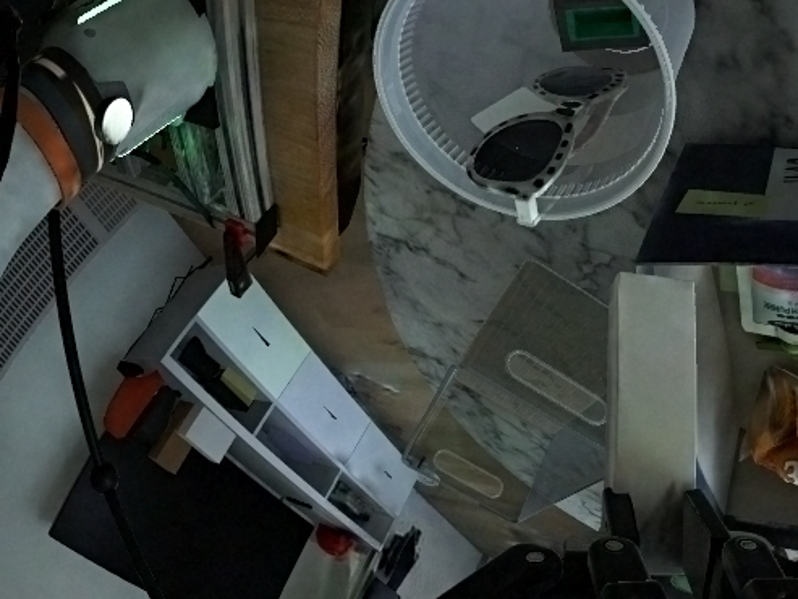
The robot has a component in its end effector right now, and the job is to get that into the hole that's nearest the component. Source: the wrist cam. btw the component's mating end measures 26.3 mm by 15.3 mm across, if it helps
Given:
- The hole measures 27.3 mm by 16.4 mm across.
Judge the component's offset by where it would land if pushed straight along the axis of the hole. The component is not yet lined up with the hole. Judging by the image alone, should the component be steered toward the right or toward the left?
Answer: Toward the left

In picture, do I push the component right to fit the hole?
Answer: No

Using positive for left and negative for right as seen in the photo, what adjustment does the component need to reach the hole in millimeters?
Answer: +9 mm

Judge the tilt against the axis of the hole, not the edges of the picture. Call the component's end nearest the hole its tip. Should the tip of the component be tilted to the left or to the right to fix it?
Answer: The tip should be tilted to the left.

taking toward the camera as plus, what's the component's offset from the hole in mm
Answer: -10 mm

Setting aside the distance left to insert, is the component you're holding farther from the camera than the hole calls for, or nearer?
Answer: Farther

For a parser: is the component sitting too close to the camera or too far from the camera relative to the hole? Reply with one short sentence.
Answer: It is too far from the camera.

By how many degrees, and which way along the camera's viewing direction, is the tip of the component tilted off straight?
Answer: 3.5° toward the camera

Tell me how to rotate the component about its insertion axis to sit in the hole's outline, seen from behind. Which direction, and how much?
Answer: Counterclockwise, 15.8 degrees

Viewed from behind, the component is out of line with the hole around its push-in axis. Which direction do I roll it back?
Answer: Counterclockwise
